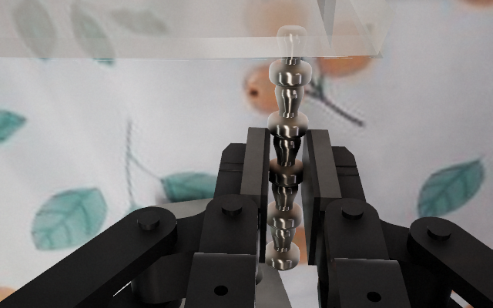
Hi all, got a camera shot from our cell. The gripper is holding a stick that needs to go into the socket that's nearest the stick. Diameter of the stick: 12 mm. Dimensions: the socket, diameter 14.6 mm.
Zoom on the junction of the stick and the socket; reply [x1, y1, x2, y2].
[170, 108, 370, 308]
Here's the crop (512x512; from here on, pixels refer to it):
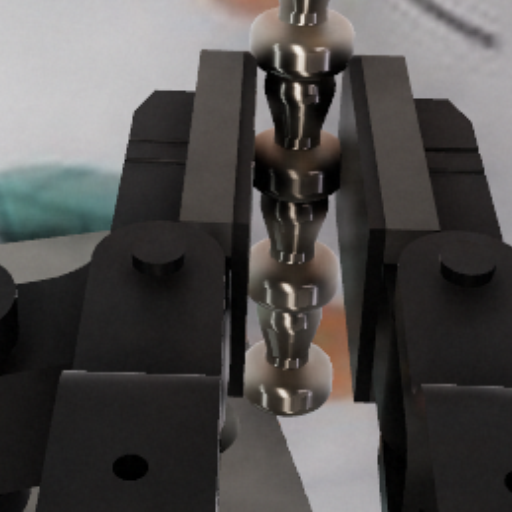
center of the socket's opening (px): (185, 425)
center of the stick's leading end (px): (285, 393)
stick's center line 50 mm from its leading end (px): (301, 42)
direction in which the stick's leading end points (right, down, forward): [-0.01, 0.90, 0.44]
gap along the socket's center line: 0.71 cm
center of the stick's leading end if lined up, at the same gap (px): (184, 384)
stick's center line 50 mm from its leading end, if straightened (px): (289, 51)
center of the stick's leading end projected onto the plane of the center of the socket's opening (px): (284, 435)
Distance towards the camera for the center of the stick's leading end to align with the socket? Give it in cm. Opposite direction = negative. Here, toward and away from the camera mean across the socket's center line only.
-0.21
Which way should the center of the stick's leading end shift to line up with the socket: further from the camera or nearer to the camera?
further
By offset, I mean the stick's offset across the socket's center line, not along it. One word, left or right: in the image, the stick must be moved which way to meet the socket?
left
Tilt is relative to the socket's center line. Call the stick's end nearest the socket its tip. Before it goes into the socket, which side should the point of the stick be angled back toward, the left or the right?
It should be angled back toward the right.
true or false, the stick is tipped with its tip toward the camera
true
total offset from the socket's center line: 1.34 cm
